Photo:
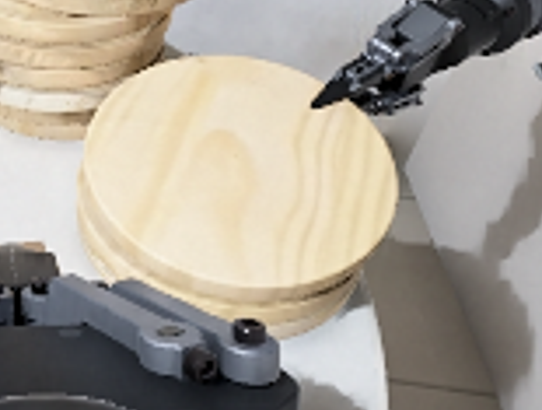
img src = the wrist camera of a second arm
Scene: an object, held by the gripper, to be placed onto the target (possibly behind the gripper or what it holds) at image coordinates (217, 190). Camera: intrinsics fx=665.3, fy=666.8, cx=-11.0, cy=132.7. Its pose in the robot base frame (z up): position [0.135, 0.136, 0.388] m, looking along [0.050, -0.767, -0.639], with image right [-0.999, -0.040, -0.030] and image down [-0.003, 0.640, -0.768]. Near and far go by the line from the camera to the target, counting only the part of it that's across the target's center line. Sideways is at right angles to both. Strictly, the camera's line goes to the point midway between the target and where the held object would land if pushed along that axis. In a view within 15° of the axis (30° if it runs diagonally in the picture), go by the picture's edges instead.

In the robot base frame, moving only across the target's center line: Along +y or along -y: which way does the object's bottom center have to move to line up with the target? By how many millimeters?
Hard to tell from this view: probably between 7.0 mm -y and 8.0 mm +y. I'd look again from closer, or from another side.
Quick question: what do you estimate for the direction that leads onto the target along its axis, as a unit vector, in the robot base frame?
[0.00, 0.00, -1.00]
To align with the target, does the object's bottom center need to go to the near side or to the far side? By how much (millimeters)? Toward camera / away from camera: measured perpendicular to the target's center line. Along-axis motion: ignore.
Hard to tell from this view: probably between 12.0 mm to the near side and 4.0 mm to the far side. I'd look again from closer, or from another side.
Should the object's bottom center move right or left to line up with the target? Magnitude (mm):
Unclear from this view: somewhere between 12.0 mm left and 1.0 mm left. I'd look again from closer, or from another side.
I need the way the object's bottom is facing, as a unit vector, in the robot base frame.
[-0.07, -0.15, -0.99]
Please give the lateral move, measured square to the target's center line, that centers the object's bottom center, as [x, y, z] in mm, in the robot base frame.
[4.6, 0.3, 0.0]
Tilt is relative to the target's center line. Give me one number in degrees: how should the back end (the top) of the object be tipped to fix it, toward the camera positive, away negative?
-9°
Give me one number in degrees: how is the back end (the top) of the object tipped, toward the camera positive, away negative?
+9°
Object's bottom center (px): (229, 170)
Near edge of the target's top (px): (188, 296)
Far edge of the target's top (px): (239, 110)
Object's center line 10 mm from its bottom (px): (231, 161)
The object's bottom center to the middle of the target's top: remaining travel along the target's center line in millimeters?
Unclear at this size: probably 0 to 50 mm. A closer look would help.
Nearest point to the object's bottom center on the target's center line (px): (222, 170)
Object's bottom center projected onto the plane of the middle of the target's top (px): (223, 190)
